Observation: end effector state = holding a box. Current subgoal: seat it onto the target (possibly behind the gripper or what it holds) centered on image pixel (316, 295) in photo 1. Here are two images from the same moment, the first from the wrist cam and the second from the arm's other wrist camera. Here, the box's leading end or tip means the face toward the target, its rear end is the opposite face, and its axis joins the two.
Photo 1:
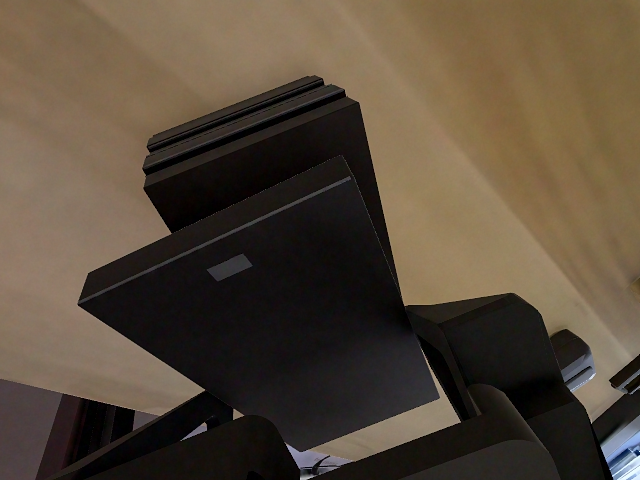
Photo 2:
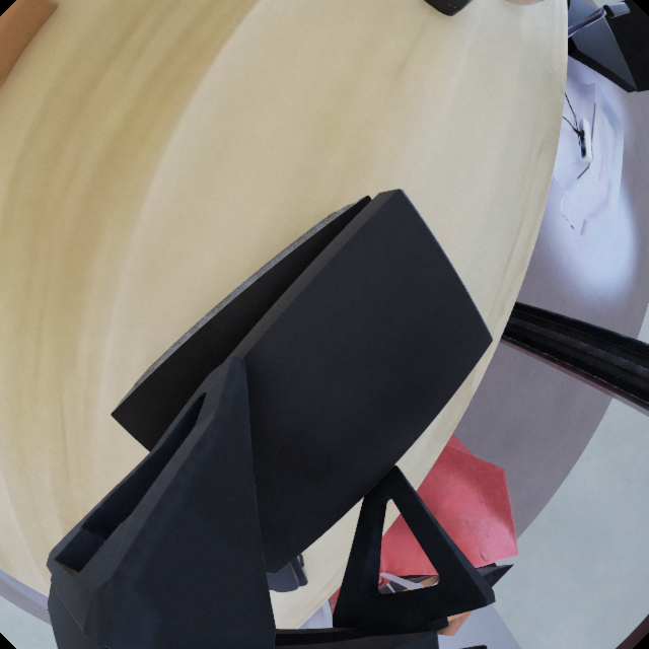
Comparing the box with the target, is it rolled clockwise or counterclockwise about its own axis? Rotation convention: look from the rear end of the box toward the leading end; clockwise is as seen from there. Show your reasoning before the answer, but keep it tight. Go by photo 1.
Across its leading end, its midline runs from (225, 376) to (401, 302)
Matched to the target, that would run from (219, 370) to (402, 309)
So it's rolled about 8° counterclockwise
=> Counterclockwise
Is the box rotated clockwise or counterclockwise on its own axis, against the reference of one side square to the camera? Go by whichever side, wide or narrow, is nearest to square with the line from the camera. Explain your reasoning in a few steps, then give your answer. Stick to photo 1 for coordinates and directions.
Across its leading end, its midline runs from (225, 376) to (401, 302)
Square to the camera, that would run from (214, 364) to (403, 316)
So it's rolled about 15° counterclockwise
=> Counterclockwise
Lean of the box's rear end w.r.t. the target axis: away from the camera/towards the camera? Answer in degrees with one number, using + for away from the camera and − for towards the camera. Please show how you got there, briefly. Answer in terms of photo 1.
If it were straight, the box would be seen about 48° from end-on
It's seen about 57° from end-on
Its rear end leans 57 - 48 = 9° away from the camera, so its leading end points towards the camera
=> 9
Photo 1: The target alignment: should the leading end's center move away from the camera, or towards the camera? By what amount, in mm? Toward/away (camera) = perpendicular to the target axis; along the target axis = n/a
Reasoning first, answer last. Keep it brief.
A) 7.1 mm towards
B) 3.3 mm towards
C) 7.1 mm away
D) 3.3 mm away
Photo 1: leading end at (310, 340), target at (316, 295)
Photo 2: leading end at (311, 420), target at (283, 384)
Let g be the gap along the axis, d the offset away from photo 1's camera, and s the offset to the right in photo 1
s ≈ -10.9 mm
In photo 1 it looks 17.1 mm out along the axis: 0.67 g + 0.74 d + 0.03 s = 17.1
In photo 2 it looks 16.3 mm out along the axis: 0.43 g - 0.48 d - 0.76 s = 16.3
Solving: g = 22.3 mm, d = 3.3 mm
=> B
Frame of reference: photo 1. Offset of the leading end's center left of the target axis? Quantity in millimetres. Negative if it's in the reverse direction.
10.9
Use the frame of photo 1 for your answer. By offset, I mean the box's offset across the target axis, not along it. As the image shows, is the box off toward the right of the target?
No
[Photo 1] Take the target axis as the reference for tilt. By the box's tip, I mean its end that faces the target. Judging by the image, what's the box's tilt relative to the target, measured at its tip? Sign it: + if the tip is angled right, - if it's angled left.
8°
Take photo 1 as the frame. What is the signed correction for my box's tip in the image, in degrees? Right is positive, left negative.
-8°
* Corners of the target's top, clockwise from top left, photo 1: (140, 187), (360, 100), (415, 356), (288, 418)
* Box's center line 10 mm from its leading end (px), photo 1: (315, 359)
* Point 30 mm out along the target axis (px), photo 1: (336, 336)
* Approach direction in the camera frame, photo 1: [-0.31, -0.48, 0.82]
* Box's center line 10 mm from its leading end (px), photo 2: (320, 433)
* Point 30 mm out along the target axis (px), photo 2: (289, 418)
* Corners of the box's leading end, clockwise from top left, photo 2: (379, 191), (474, 333), (268, 555), (116, 498)
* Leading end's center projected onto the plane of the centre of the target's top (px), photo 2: (304, 395)
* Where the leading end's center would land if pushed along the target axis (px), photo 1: (298, 308)
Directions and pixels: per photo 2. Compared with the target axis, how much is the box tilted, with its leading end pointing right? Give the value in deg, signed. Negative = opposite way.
-11
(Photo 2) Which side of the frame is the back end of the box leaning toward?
Right
